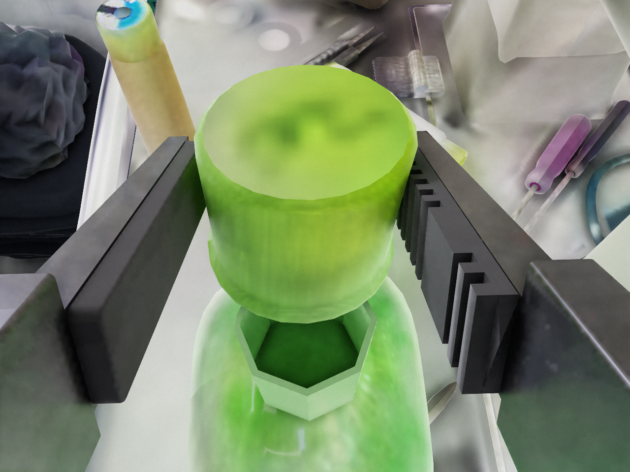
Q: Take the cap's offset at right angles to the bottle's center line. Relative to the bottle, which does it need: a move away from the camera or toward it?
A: toward

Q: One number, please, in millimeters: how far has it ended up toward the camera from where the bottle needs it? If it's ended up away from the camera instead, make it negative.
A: -12 mm

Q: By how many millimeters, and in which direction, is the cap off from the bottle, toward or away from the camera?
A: 12 mm away from the camera

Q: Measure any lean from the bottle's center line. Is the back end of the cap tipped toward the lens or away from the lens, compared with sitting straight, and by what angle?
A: Away from the lens, 8°

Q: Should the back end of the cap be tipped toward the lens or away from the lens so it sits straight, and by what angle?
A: Toward the lens, 8°
